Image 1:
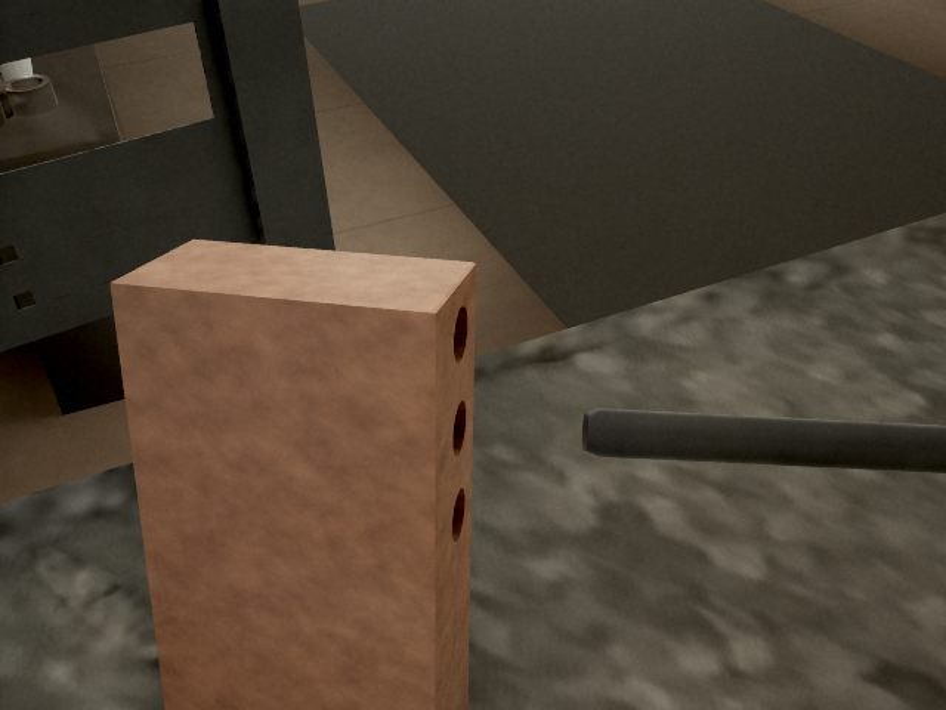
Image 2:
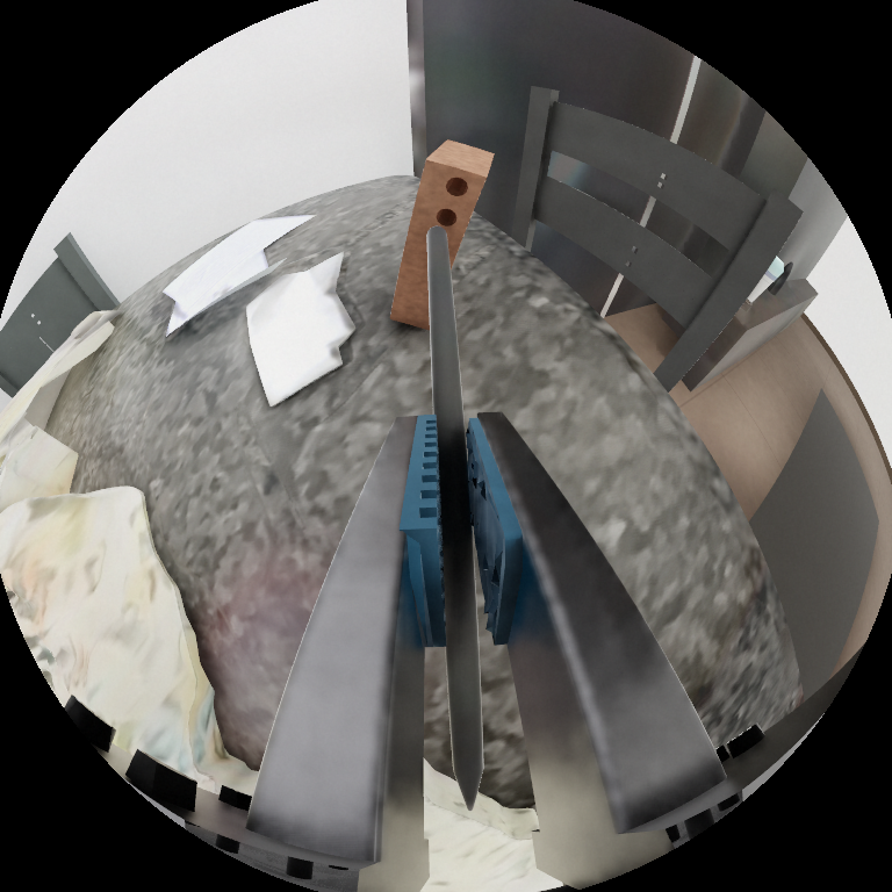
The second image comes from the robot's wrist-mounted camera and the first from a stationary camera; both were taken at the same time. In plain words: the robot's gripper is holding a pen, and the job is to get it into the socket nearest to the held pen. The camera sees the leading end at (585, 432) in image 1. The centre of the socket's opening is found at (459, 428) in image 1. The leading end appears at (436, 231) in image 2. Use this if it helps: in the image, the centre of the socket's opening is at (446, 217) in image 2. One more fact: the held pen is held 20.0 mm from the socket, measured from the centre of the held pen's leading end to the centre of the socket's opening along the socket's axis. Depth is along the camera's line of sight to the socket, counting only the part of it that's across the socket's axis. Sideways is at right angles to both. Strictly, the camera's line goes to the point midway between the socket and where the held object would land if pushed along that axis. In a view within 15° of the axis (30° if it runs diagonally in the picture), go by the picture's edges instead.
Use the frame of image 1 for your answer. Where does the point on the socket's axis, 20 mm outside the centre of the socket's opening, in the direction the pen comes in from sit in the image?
(585, 442)

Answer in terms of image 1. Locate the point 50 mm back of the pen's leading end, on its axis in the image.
(903, 447)

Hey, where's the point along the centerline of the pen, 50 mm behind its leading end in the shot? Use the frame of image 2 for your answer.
(443, 327)

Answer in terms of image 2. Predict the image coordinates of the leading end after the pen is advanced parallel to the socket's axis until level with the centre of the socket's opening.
(445, 212)

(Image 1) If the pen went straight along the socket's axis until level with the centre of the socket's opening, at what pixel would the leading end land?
(458, 417)

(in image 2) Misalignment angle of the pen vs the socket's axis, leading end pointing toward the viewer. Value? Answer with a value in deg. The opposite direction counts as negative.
1

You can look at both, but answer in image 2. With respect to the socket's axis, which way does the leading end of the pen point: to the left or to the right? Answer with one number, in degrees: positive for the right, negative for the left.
-15

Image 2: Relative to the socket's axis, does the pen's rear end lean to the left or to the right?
right

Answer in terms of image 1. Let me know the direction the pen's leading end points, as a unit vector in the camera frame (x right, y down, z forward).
[-1.00, -0.05, -0.05]

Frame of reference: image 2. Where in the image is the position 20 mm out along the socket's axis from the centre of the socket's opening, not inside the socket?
(437, 237)

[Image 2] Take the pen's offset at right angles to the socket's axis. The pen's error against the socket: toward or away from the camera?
Toward

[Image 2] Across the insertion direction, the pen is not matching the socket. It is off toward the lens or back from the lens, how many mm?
Toward the lens, 2.1 mm.

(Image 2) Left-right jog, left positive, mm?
-1.1 mm

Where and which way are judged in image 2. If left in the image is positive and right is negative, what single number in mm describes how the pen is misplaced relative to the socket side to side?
+1.1 mm
